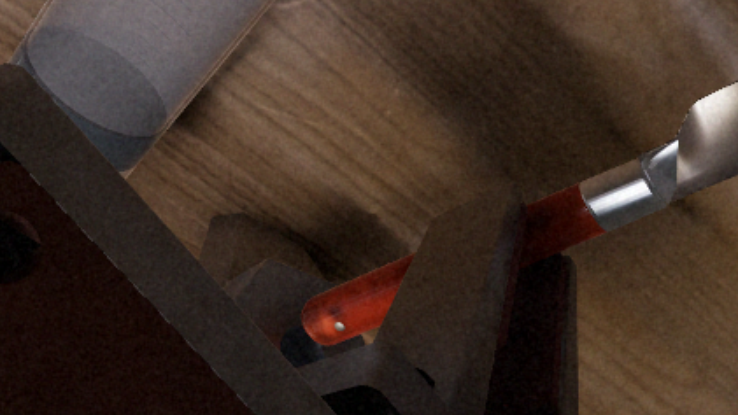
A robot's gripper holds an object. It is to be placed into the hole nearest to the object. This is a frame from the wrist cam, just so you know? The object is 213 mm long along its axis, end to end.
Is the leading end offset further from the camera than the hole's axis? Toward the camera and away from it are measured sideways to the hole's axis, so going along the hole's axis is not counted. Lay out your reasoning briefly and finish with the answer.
Leading end at (310, 326), hole at (302, 353)
Gap along the axis ≈ 5.2 mm
Pushed straight in, it lands at (299, 330)
Its miss has a component of 4.9 px further from the camera
Scale that way ≈ 2.63 px/mm
Offset = 4.9 / 2.63 = 1.9 mm
Answer: yes
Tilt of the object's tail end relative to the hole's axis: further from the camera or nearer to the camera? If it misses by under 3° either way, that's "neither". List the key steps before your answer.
If it were straight, the object would be seen about 41° from end-on
It's seen about 49° from end-on
Its tail end leans 49 - 41 = 8° further from the camera, so its leading end points nearer to the camera
Answer: further
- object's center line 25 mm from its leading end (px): (375, 298)
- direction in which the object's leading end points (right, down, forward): [-0.70, 0.43, 0.57]
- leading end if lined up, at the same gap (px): (313, 349)
